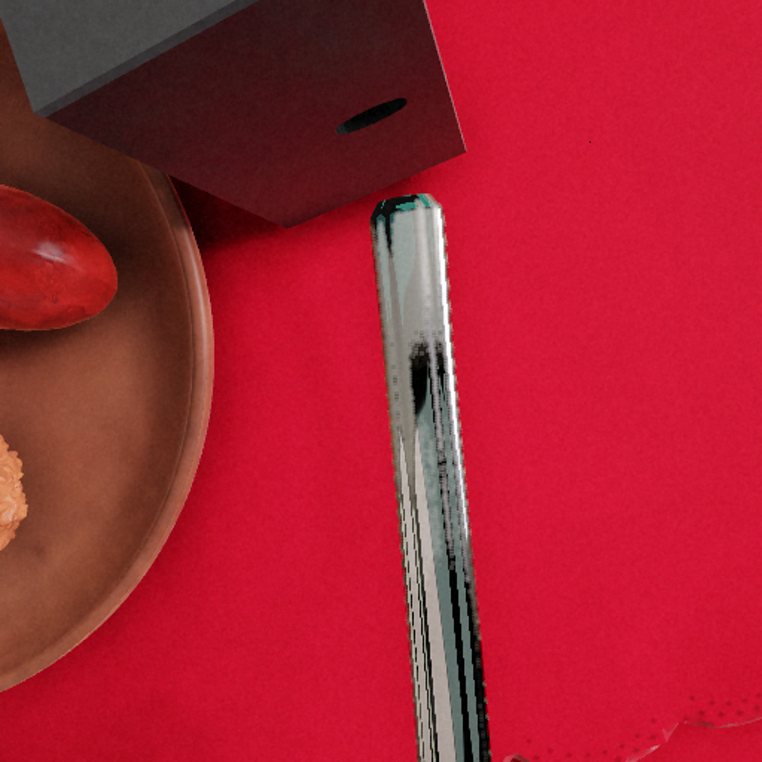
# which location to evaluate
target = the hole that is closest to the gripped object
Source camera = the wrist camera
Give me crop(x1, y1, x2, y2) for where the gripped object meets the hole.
crop(150, 10, 610, 470)
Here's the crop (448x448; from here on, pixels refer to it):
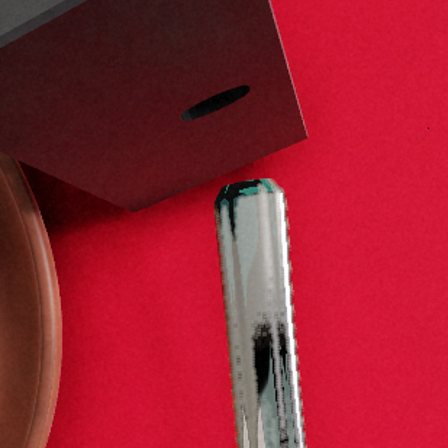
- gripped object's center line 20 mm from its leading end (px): (258, 322)
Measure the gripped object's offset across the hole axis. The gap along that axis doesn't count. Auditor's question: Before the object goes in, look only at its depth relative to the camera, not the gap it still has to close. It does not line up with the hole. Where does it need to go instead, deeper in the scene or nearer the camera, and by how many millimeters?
Deeper in the scene, 6.1 mm
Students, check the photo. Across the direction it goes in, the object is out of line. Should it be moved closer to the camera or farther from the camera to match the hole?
Farther
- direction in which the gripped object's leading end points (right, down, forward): [-0.07, -0.99, 0.10]
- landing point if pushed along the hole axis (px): (213, 83)
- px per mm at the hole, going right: 6.5
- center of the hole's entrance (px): (214, 103)
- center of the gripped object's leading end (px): (248, 184)
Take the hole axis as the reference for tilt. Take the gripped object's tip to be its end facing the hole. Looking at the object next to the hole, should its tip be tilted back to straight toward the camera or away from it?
Its tip should be tilted back toward the camera.
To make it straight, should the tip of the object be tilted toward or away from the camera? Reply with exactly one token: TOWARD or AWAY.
TOWARD
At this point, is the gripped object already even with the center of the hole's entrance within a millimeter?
no
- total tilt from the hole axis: 16 degrees
